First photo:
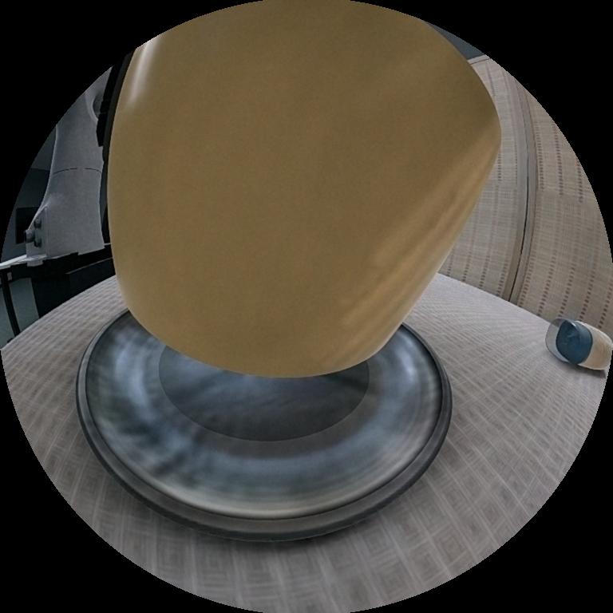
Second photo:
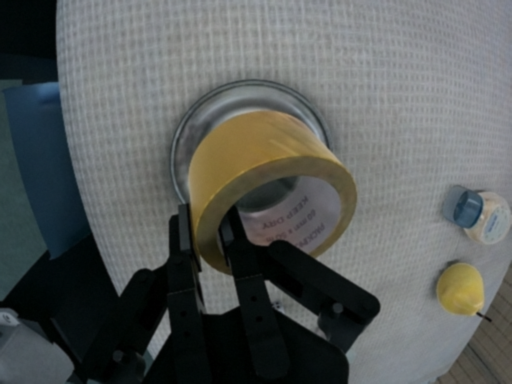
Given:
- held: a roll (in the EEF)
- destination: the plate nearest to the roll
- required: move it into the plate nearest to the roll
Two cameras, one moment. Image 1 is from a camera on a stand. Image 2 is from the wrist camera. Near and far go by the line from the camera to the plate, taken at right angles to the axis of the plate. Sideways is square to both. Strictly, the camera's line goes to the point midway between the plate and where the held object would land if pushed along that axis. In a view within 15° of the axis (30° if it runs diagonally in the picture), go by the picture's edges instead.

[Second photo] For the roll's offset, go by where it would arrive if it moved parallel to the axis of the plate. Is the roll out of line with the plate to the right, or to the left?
left
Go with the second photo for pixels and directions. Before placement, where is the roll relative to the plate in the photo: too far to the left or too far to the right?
It's too far to the left.
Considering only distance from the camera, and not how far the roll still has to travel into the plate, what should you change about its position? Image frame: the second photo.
Move it farther from the camera
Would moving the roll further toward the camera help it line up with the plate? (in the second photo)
No
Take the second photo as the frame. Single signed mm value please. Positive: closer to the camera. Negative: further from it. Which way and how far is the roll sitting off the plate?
1.2
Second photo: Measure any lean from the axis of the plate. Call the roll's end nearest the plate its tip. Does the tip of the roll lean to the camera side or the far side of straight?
It leans to the camera side, by 21°.
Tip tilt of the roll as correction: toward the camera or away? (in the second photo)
As correction, the tip should be tilted 21° away from the camera.
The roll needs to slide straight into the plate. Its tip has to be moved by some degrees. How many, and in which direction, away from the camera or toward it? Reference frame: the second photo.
21 degrees, away from the camera.
